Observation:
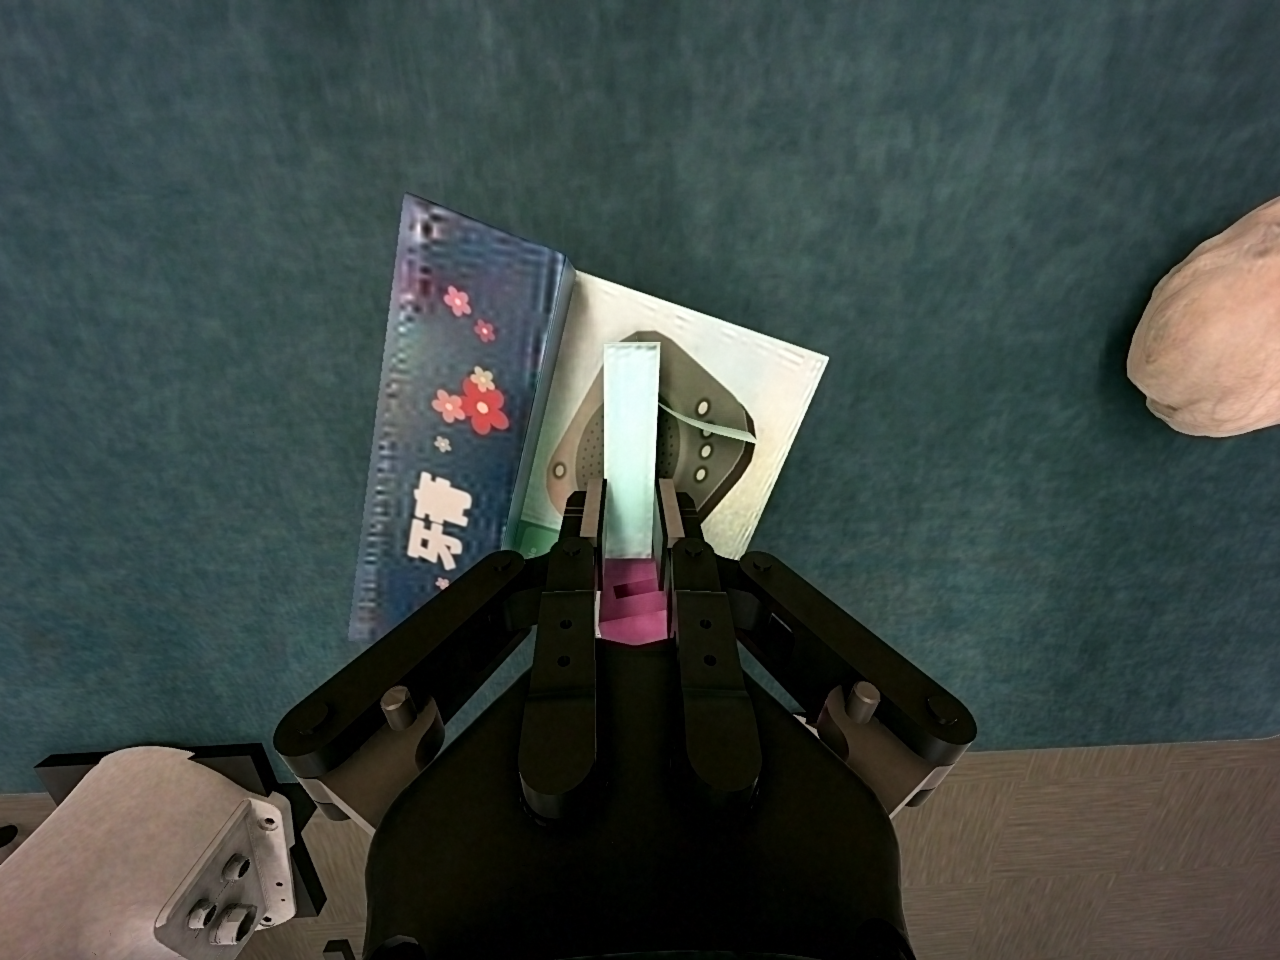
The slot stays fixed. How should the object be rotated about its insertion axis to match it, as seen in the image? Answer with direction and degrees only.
counterclockwise 6 degrees
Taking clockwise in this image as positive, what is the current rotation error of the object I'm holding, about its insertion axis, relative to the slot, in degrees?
+6°
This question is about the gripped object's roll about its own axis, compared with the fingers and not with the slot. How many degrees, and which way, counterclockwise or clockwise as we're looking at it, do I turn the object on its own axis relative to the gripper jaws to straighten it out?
5 degrees counterclockwise
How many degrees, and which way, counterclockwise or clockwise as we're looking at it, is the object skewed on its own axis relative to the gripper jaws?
5 degrees clockwise
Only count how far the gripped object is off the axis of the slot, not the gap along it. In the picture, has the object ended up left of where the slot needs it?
Yes
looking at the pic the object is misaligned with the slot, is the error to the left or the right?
to the left
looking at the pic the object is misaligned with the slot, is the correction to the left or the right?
to the right
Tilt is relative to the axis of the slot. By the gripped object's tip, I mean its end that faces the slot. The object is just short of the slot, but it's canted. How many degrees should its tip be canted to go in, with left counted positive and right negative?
-11°
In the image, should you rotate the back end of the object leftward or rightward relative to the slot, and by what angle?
Leftward, 11°
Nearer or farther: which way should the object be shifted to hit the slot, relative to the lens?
Nearer
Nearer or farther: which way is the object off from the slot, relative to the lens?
Farther
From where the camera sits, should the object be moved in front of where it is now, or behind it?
in front
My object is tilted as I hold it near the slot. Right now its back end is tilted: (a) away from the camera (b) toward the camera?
b
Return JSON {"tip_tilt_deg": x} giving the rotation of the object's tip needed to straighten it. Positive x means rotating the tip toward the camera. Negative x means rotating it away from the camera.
{"tip_tilt_deg": 2}
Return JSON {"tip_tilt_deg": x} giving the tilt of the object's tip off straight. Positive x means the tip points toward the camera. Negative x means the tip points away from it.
{"tip_tilt_deg": -2}
